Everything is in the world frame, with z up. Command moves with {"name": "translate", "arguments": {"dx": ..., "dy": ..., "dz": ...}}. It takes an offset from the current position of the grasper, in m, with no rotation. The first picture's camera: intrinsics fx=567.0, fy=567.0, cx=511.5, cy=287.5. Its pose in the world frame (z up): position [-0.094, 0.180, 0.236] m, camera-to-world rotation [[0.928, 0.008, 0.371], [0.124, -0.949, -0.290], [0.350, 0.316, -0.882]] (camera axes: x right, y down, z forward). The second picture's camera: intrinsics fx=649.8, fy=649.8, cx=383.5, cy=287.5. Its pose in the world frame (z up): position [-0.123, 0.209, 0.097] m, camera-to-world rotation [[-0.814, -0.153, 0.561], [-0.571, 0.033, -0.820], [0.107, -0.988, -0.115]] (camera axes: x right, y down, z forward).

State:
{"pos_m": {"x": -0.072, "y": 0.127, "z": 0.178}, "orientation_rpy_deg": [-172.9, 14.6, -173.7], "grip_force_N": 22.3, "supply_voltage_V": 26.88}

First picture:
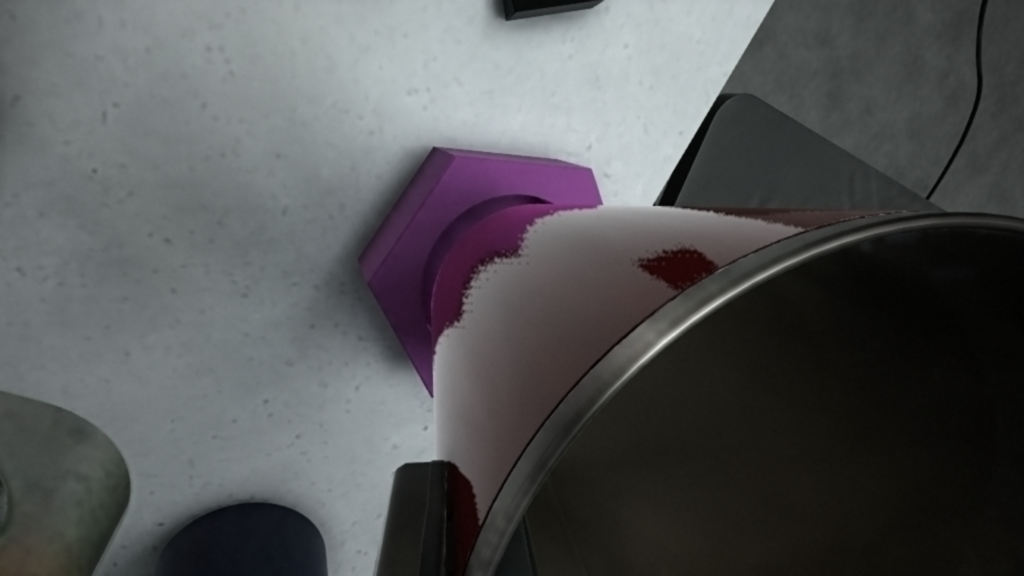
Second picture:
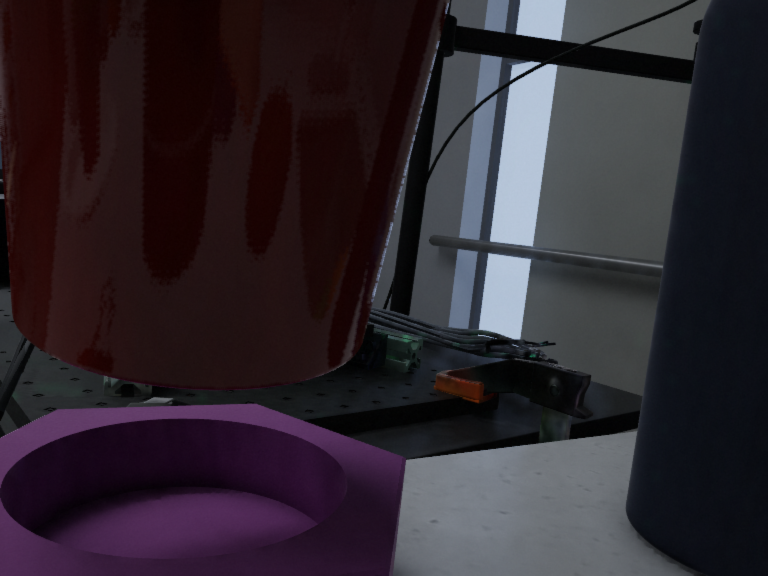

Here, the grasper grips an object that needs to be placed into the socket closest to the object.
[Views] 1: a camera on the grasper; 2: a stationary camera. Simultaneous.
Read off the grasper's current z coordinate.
0.178

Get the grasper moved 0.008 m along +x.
{"name": "translate", "arguments": {"dx": 0.008, "dy": 0.000, "dz": 0.000}}
